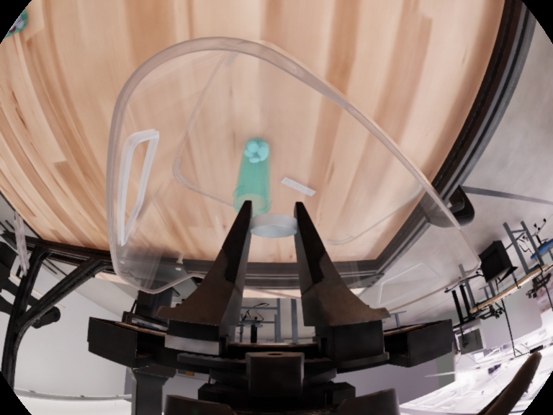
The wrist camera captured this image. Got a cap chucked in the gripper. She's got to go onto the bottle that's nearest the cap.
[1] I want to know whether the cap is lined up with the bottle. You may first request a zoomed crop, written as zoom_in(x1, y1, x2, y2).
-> zoom_in(190, 150, 320, 280)
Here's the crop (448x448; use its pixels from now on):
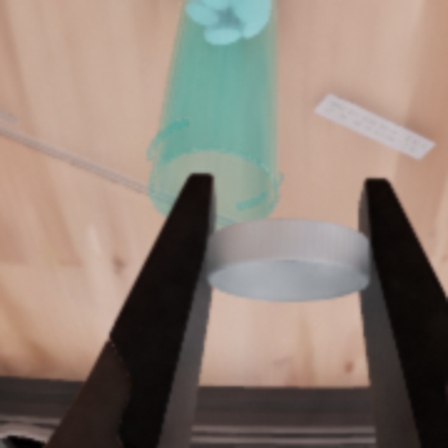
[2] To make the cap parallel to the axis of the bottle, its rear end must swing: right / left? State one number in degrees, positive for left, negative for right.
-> 0
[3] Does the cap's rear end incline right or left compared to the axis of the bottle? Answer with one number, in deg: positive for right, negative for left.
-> 0
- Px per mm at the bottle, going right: 5.8
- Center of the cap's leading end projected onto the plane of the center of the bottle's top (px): [288, 193]
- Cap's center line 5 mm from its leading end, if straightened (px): [288, 269]
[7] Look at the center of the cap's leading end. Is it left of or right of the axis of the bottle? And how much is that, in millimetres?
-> 12.9 mm right
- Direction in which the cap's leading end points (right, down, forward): [0.01, -0.93, 0.37]
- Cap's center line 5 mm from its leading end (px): [288, 274]
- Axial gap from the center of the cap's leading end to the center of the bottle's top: 11.1 mm
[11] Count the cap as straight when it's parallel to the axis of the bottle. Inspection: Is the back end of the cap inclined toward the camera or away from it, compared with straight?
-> The back end is inclined 19° away from the camera.
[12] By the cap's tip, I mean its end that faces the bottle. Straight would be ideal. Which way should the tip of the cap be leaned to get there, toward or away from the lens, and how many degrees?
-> Away from the lens, 19°
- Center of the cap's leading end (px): [288, 244]
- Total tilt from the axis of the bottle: 19°
